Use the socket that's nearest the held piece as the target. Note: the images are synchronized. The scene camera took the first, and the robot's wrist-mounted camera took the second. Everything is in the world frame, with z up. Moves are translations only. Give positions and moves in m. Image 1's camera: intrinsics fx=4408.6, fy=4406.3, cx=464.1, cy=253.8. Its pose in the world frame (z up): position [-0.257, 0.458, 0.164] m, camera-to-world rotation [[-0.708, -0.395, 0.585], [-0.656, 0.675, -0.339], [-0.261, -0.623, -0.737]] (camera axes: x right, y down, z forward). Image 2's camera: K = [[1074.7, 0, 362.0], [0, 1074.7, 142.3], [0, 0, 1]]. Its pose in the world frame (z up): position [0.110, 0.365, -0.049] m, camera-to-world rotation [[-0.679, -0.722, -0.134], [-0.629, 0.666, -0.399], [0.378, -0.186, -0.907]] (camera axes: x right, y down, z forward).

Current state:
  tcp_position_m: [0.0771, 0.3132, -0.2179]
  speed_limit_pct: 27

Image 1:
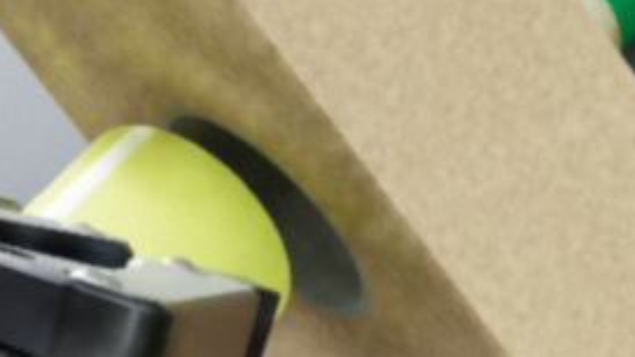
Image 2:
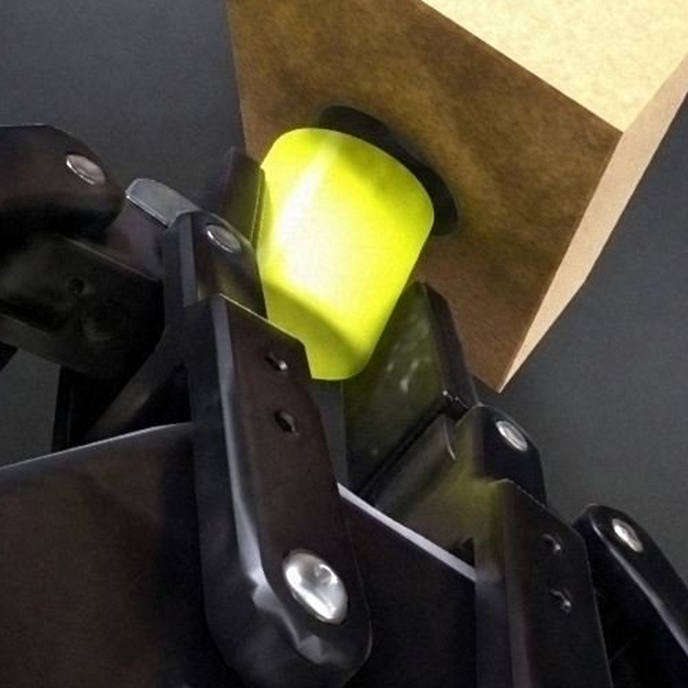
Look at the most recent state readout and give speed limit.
27%
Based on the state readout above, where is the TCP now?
[0.0771, 0.3132, -0.2179]
